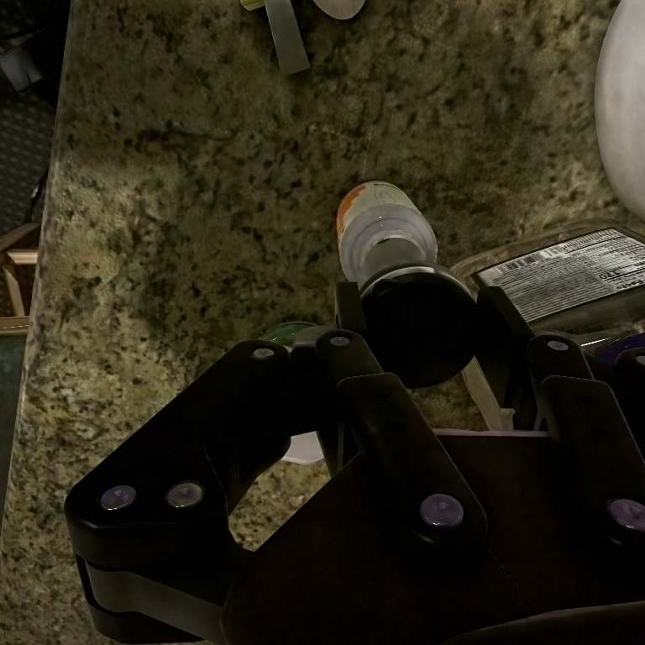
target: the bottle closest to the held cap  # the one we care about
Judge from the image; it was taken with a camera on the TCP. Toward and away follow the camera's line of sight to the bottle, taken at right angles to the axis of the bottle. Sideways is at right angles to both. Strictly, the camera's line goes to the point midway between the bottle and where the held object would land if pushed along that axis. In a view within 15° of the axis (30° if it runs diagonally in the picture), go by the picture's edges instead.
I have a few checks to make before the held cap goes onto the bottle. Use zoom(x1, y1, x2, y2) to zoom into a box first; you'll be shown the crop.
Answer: zoom(300, 160, 550, 410)
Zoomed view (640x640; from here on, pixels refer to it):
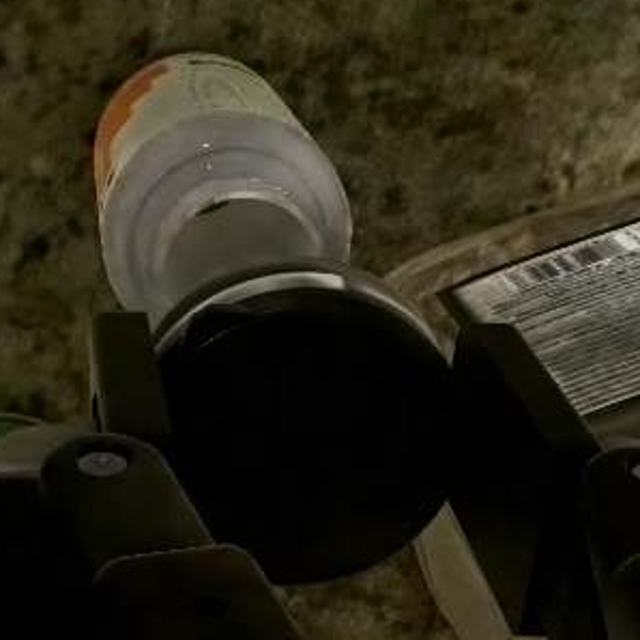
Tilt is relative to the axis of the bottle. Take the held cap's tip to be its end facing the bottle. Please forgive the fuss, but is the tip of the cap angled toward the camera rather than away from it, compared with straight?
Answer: Yes
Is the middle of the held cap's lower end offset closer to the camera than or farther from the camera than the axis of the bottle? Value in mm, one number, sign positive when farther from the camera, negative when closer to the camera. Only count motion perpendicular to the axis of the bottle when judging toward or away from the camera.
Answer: -9.3
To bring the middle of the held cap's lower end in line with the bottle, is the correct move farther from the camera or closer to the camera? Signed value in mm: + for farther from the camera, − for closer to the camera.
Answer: 9.3
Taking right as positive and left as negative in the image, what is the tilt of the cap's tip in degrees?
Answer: 3°
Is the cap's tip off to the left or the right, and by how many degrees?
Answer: The right, 3°
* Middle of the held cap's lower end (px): (285, 400)
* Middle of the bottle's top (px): (240, 275)
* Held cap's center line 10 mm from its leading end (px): (295, 437)
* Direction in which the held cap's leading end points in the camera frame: [0.02, -0.47, 0.88]
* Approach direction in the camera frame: [0.00, -0.40, 0.92]
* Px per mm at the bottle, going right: 5.5
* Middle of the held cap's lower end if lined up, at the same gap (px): (312, 458)
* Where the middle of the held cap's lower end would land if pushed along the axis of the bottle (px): (220, 232)
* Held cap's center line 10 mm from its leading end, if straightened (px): (297, 432)
